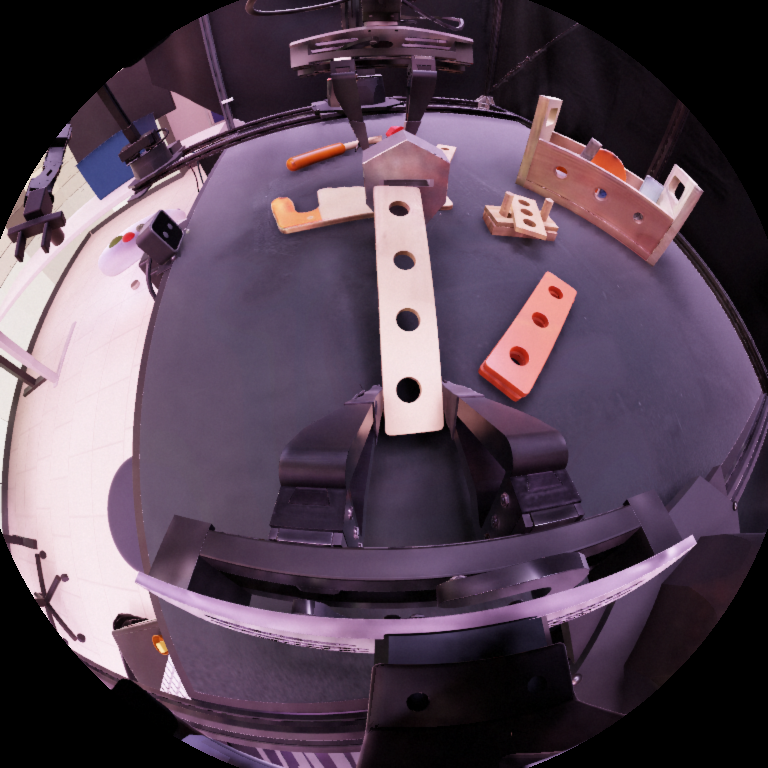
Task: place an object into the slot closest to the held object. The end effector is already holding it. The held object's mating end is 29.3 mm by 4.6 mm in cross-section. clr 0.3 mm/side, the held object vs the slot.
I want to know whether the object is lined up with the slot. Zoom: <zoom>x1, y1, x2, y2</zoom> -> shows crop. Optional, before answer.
<zoom>300, 130, 530, 360</zoom>
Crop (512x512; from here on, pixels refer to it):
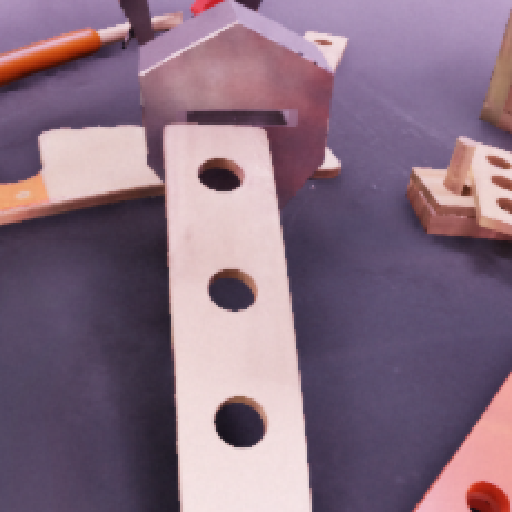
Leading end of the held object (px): [214, 129]
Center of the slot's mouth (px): [237, 117]
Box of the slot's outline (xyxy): [186, 110, 288, 126]
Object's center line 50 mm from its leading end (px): [228, 268]
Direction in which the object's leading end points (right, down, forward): [-0.05, -1.00, 0.08]
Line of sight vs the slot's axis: 26°
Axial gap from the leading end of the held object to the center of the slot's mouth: 6.0 mm
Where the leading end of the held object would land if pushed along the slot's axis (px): [212, 121]

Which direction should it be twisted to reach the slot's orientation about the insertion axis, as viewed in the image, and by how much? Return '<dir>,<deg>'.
counterclockwise,5

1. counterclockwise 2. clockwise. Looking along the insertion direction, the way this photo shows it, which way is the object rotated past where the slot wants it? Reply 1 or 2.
2

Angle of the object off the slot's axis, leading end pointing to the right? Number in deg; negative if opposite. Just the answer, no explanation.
4

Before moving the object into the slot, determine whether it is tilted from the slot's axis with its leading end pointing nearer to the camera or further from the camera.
Nearer

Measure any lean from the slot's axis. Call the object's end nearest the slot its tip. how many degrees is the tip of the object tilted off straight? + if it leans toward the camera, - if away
+19°
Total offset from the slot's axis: 7.4 mm
